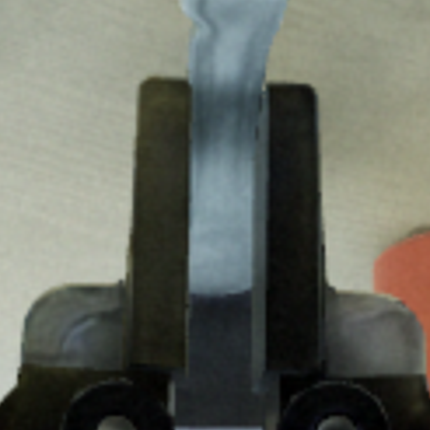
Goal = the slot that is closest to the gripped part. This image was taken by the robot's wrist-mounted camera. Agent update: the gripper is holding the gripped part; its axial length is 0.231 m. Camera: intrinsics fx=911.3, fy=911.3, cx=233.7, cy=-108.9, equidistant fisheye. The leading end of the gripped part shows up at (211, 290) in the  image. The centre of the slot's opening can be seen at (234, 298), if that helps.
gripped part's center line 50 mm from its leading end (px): (219, 201)
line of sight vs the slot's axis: 17°
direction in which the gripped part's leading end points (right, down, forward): [-0.05, 0.67, 0.74]
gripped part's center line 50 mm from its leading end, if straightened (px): (229, 201)
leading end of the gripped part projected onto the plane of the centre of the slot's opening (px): (210, 294)

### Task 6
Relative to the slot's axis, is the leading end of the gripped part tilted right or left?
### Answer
right

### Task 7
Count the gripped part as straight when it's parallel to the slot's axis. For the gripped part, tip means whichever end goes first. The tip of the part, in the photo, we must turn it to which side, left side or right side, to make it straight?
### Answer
left
